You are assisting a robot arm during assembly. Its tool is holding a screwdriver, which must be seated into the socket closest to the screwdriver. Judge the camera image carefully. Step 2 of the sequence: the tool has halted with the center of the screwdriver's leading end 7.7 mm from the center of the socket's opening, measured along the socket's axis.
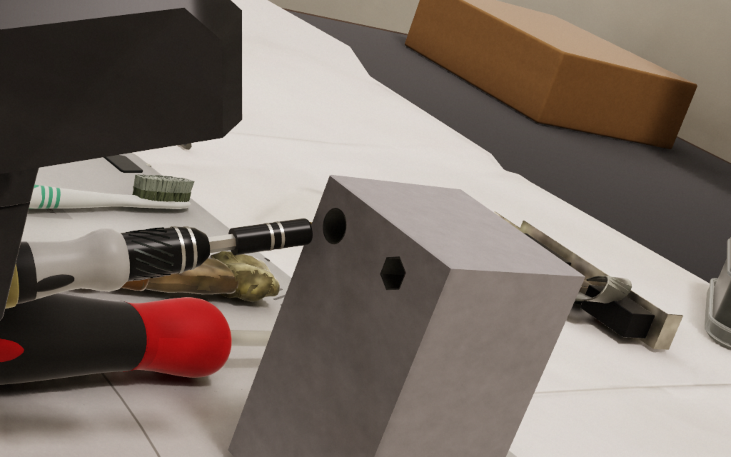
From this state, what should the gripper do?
Tilt the screwdriver's tail end 12 deg up in the image and 16 deg toward the camera, pivoting on its leading end. Shift the screwdriver 1.8 mm up in the image and 0.9 mm toward the camera. Then slide it straight in.
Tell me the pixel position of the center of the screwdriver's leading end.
(307, 231)
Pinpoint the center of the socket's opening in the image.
(334, 226)
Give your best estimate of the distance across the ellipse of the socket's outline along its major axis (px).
34
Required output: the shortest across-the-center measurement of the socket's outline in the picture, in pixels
22
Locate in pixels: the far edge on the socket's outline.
(323, 225)
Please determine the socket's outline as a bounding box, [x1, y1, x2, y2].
[323, 209, 345, 242]
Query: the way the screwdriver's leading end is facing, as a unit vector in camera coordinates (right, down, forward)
[0.89, -0.13, 0.43]
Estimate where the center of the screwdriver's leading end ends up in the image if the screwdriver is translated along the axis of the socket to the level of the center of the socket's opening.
(331, 233)
